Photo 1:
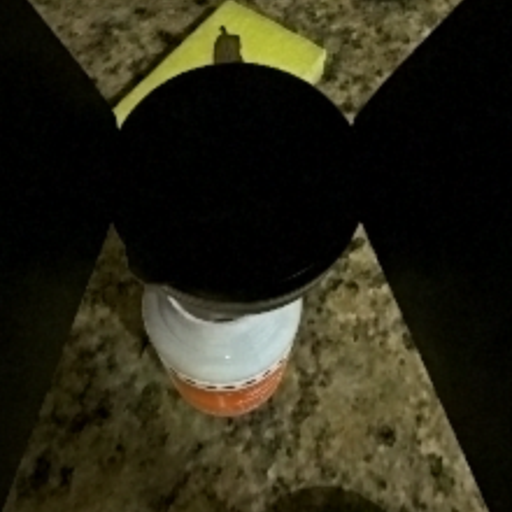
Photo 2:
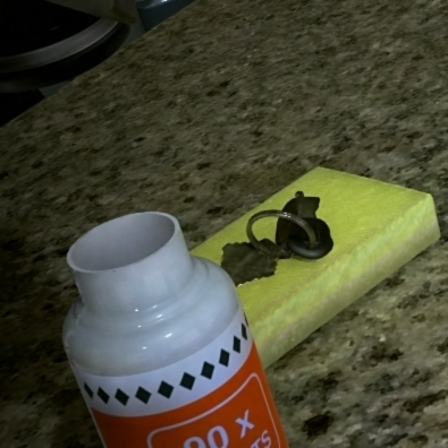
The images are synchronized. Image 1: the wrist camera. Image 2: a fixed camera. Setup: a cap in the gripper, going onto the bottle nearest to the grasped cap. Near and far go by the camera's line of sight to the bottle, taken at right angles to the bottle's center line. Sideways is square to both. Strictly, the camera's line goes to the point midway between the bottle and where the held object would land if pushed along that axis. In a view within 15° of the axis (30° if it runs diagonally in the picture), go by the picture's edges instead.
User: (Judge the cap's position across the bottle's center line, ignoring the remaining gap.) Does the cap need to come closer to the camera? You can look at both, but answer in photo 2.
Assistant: No.
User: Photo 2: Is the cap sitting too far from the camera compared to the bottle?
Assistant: No
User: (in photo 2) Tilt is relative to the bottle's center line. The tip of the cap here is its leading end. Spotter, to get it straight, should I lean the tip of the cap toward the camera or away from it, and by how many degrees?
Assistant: Toward the camera, 6°
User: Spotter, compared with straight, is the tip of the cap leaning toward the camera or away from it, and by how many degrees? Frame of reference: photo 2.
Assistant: Away from the camera, 6°
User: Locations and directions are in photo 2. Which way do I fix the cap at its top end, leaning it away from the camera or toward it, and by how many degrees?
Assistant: Away from the camera, 6°
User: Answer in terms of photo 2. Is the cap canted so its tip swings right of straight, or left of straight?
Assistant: Right
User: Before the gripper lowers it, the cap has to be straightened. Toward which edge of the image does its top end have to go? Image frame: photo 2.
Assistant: Right
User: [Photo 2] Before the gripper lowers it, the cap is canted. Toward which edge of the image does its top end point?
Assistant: Left
